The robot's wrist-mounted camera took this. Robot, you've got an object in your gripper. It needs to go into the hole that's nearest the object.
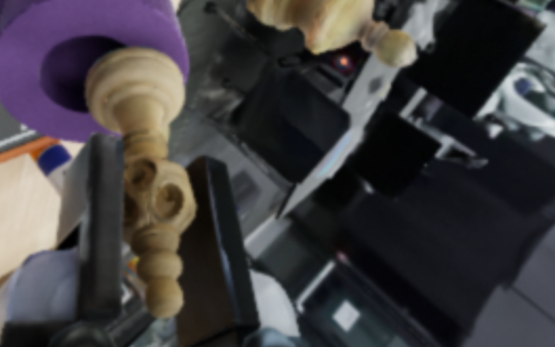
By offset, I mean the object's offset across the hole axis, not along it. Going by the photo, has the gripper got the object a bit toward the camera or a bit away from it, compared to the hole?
A bit away from the camera, 1.9 mm.

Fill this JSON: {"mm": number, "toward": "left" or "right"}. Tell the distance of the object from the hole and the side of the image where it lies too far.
{"mm": 12.6, "toward": "right"}
